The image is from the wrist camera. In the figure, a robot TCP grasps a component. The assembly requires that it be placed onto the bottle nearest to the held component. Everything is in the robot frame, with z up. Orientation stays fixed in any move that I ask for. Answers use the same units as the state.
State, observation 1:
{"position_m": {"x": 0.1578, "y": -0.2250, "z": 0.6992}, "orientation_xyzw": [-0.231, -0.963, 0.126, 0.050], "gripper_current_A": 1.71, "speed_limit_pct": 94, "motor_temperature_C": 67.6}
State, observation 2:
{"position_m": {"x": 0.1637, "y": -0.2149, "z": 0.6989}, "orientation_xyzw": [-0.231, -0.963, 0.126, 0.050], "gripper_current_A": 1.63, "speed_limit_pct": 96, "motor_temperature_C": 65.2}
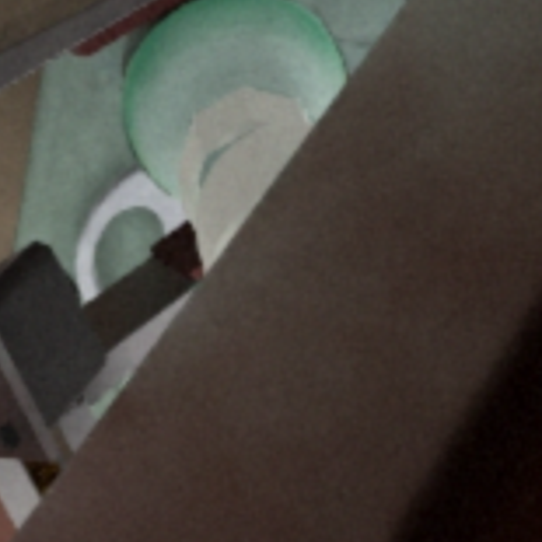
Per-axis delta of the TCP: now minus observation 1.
{"x": 0.0059, "y": 0.0101, "z": -0.0003}
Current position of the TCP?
{"x": 0.1637, "y": -0.2149, "z": 0.6989}
